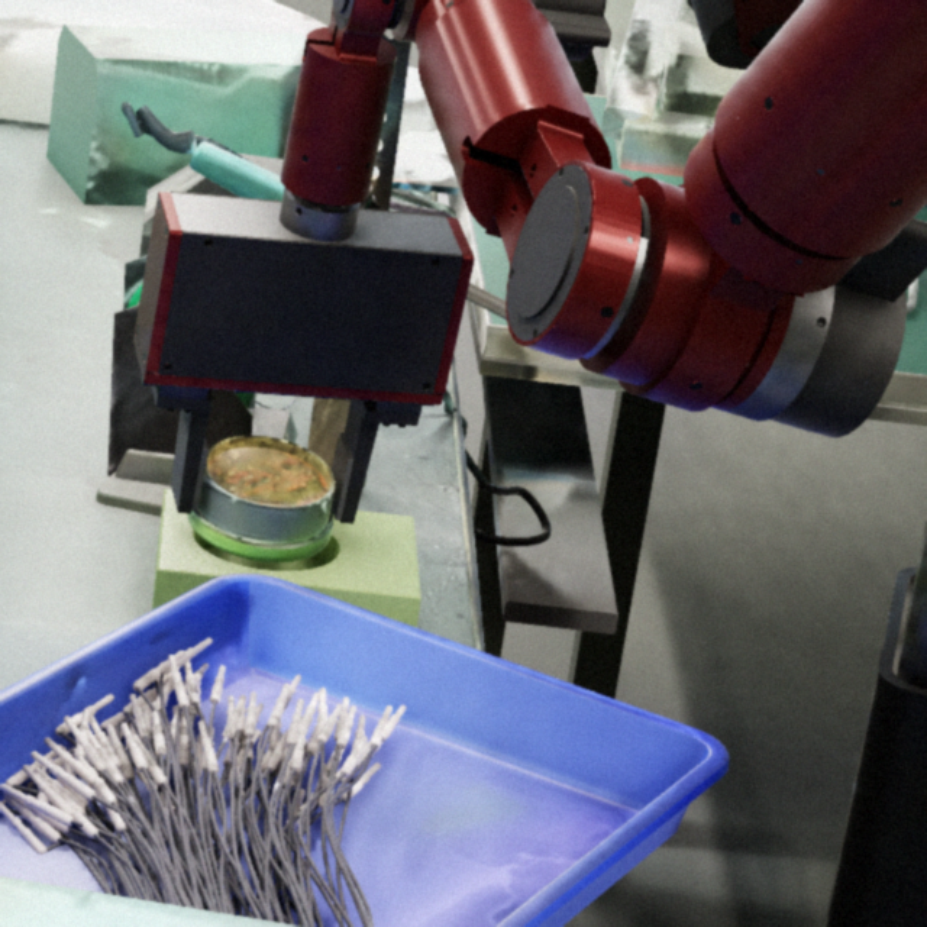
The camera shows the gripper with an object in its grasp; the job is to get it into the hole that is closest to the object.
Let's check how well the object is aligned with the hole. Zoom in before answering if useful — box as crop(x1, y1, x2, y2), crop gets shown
crop(120, 340, 410, 630)
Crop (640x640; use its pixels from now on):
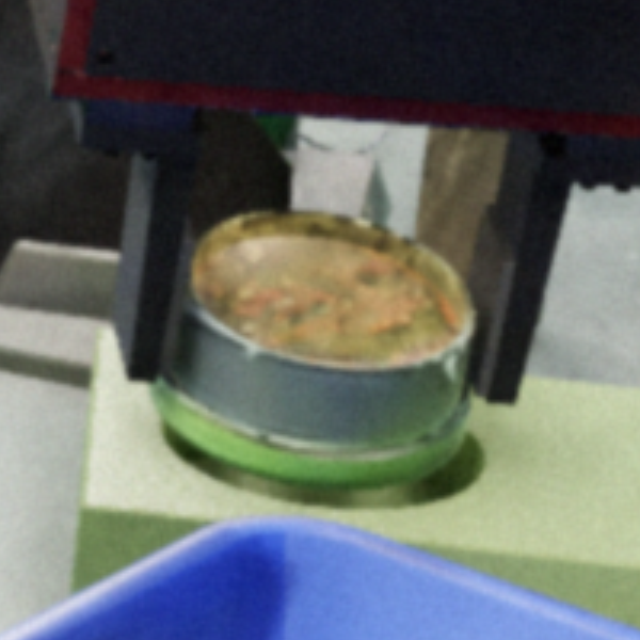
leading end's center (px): (305, 402)
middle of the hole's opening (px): (323, 442)
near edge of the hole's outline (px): (315, 506)
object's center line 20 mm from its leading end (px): (321, 330)
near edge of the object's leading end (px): (292, 490)
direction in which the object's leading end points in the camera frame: [-0.20, 0.83, 0.51]
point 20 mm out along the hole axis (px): (333, 361)
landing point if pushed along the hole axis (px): (302, 431)
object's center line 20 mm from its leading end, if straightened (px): (316, 322)

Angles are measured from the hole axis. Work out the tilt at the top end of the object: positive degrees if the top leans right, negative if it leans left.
+3.7°

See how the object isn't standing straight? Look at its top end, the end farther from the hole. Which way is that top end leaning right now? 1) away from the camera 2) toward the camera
2

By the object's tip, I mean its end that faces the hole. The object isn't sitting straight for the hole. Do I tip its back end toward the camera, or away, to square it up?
Away

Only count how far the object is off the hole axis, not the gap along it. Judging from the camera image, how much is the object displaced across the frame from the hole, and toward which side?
5.1 mm toward the left

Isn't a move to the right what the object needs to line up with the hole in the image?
Yes
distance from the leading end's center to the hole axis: 6.9 mm
